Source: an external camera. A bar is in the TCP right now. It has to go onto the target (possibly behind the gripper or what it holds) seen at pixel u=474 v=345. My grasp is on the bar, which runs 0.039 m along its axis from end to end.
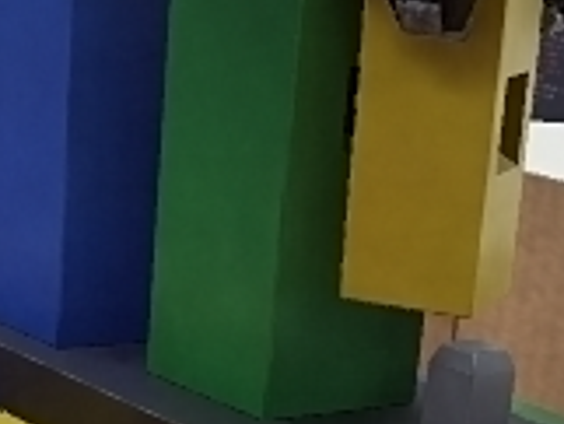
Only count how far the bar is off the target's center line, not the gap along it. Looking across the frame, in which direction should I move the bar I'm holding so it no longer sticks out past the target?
To the right.
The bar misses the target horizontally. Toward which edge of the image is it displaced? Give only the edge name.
left
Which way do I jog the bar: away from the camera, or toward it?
toward
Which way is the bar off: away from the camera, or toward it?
away
